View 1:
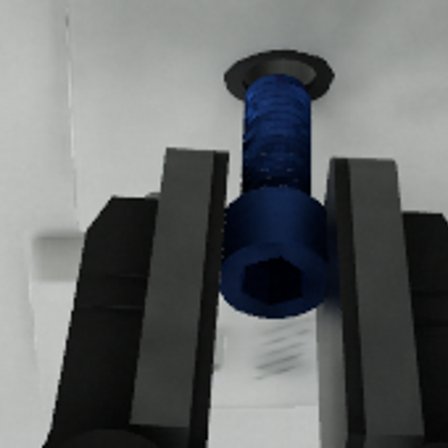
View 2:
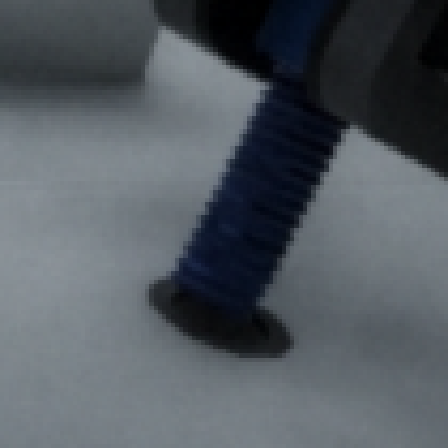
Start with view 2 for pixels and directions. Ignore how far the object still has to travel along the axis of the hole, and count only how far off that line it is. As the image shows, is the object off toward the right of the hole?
No
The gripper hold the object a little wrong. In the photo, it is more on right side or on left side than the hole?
Left side
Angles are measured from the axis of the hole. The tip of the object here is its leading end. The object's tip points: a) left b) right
a
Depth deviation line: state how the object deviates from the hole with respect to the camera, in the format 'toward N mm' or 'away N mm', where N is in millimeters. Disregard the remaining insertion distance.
toward 1.4 mm
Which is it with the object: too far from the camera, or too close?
Too close to the camera, 1.4 mm.
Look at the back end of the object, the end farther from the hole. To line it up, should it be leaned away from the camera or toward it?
Toward it
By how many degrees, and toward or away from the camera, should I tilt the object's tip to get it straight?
14.7 degrees, away from the camera.
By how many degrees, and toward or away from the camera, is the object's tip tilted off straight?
14.7 degrees, toward the camera.
